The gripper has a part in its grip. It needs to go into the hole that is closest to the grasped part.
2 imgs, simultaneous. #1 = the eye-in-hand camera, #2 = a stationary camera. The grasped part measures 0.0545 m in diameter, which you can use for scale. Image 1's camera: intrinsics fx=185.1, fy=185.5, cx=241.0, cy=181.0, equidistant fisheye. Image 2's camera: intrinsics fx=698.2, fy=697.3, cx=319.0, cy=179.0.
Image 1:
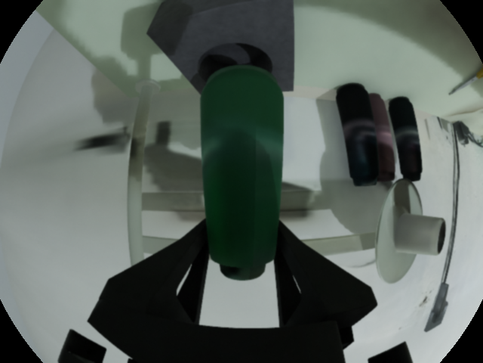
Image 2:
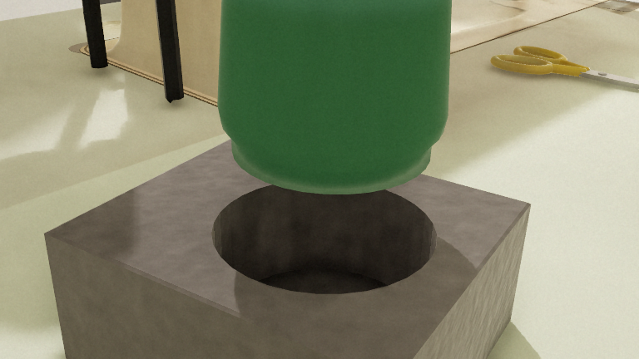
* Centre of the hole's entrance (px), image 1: [234, 69]
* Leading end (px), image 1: [241, 87]
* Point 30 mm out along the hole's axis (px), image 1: [234, 102]
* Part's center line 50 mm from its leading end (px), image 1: [242, 157]
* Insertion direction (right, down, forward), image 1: [-0.01, -0.99, 0.10]
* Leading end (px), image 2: [331, 148]
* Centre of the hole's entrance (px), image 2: [324, 228]
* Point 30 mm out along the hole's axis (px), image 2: [327, 116]
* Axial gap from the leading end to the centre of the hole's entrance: 19.5 mm
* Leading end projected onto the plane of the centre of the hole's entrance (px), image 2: [329, 216]
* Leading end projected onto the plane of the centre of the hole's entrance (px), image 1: [241, 66]
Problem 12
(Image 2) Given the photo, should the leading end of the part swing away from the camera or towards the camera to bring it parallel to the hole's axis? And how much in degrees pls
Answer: Towards, 1°
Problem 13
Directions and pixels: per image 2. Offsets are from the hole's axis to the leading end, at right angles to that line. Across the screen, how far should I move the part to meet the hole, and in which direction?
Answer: 1.1 mm to the left
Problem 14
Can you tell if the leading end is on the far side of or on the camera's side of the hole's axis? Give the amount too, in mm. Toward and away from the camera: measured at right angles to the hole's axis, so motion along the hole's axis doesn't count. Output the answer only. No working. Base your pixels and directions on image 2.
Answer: Far side, 6.0 mm
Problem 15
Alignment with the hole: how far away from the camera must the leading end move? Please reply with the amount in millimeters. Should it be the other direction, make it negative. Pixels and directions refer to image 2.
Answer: -6.0
